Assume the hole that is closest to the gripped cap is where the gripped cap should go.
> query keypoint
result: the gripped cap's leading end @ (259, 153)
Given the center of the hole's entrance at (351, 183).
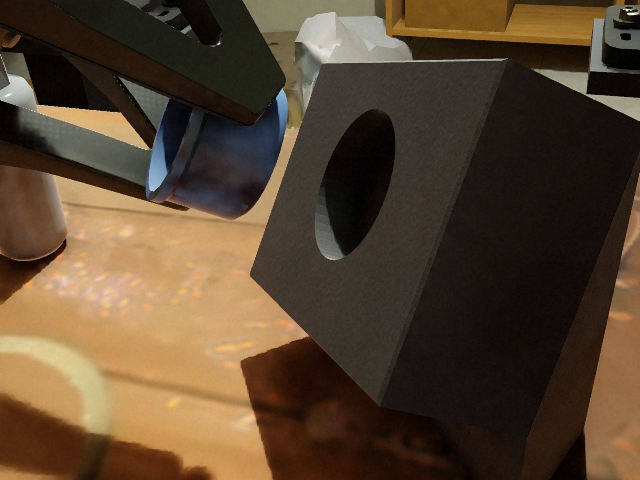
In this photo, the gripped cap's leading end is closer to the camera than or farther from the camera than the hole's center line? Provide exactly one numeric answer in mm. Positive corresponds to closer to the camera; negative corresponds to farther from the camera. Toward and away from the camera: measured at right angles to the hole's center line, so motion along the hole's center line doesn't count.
-6.5
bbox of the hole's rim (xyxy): [314, 108, 395, 259]
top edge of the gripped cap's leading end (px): (282, 85)
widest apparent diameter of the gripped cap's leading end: 142 px
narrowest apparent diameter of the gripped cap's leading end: 41 px
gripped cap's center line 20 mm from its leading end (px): (173, 122)
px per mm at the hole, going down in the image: 4.4
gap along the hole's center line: 20.9 mm
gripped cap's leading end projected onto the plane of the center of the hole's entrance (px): (340, 181)
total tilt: 0.6 deg
